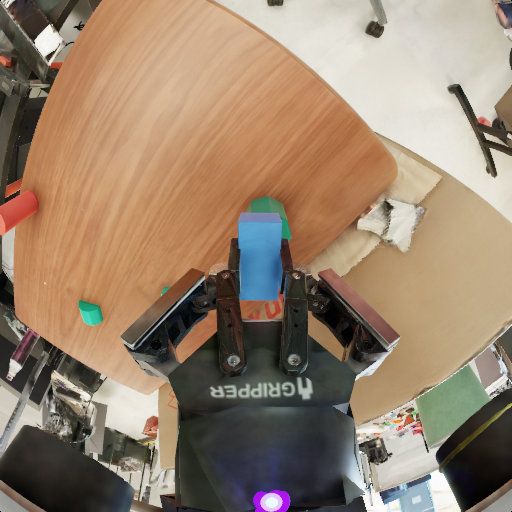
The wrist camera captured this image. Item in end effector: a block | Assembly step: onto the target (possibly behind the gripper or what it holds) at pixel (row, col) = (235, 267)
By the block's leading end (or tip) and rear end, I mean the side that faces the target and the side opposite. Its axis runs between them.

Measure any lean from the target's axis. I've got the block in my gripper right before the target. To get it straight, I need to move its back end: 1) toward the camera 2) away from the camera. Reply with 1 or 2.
2
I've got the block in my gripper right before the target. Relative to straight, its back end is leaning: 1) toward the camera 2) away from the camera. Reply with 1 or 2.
1
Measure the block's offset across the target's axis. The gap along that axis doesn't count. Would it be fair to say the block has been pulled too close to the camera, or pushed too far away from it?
pushed
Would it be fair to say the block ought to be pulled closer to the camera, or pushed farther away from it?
pulled
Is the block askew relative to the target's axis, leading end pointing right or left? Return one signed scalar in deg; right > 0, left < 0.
-1
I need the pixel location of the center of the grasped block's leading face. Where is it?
(258, 249)
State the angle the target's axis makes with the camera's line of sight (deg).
28
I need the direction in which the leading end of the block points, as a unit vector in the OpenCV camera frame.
[-0.01, -0.37, 0.93]
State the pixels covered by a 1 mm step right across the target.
1.2
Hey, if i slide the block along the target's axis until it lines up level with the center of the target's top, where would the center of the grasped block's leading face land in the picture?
(258, 245)
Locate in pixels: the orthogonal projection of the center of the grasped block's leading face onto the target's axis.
(267, 239)
